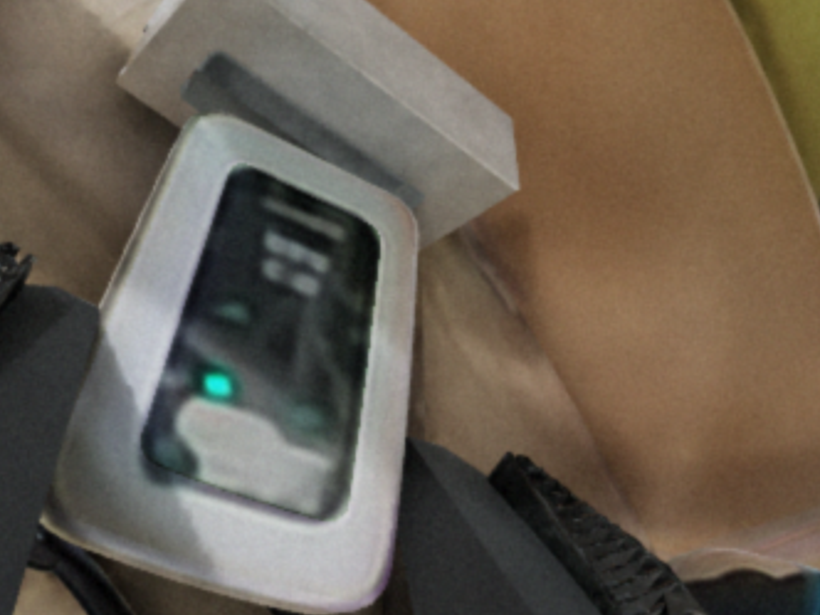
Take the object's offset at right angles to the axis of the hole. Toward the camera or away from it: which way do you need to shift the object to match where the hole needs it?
Toward
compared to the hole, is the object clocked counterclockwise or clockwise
counterclockwise
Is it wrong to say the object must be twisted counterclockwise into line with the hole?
Yes
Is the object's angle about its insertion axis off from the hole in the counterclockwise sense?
Yes.
